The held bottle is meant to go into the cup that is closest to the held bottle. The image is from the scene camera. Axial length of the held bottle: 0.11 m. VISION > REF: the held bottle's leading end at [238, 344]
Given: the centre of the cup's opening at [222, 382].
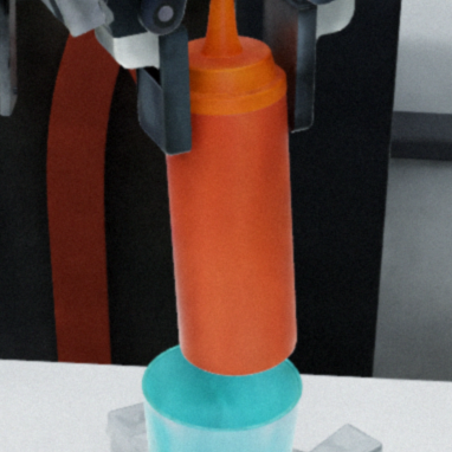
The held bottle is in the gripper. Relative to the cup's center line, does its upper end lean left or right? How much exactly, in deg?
5° left
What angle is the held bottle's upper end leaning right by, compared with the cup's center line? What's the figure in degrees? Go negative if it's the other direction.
-5
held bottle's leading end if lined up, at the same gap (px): [223, 349]
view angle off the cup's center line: 55°
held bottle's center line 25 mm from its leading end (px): [234, 273]
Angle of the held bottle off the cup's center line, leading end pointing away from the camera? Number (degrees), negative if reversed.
0
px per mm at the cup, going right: 3.3
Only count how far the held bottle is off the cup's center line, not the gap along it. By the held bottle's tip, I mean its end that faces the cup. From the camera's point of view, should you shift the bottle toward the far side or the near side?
The near side
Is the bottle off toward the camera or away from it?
away
